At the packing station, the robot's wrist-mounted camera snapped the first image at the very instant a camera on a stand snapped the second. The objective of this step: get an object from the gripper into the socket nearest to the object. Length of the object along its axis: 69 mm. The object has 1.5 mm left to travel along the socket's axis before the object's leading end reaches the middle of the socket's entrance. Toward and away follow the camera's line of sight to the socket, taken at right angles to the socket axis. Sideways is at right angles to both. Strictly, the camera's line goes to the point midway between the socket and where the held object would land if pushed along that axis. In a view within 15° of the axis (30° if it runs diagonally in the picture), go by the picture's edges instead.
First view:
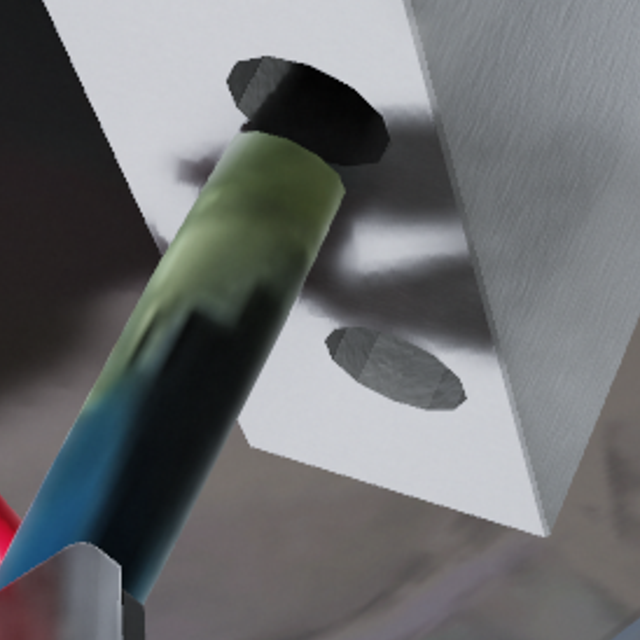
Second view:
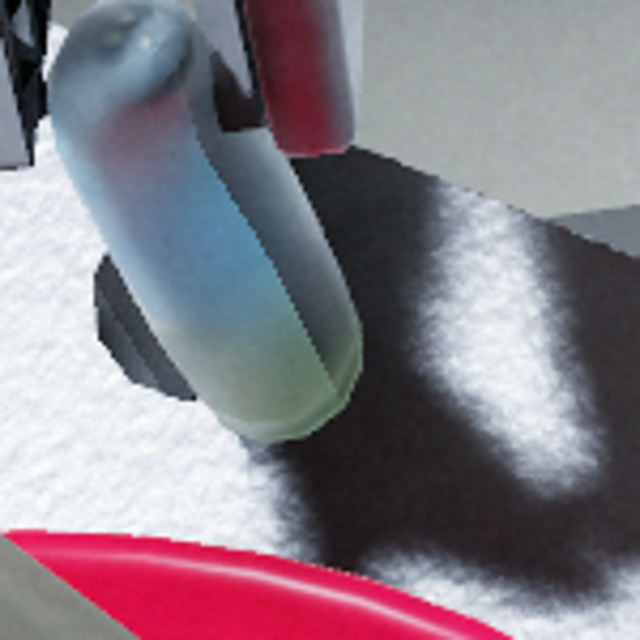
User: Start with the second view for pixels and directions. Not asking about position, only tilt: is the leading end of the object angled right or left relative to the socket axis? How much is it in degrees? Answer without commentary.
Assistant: 0 deg
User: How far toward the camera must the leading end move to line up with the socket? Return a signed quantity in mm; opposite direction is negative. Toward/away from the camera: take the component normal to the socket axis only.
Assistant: -6
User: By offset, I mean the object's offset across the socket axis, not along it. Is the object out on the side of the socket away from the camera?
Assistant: No
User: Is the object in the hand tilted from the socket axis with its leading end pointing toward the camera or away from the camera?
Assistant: Away
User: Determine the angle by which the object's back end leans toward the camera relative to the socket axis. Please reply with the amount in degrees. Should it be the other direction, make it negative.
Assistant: 3
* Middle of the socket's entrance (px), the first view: [308, 112]
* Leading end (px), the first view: [287, 167]
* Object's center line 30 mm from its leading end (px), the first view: [109, 510]
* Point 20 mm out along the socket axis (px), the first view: [192, 335]
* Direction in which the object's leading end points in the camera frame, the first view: [0.44, -0.81, 0.39]
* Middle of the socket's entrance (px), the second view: [207, 288]
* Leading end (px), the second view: [279, 358]
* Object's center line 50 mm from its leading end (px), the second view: [146, 112]
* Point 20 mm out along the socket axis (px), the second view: [142, 177]
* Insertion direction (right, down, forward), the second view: [0.17, 0.31, 0.93]
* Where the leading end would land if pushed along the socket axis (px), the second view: [283, 366]
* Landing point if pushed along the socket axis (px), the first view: [294, 152]
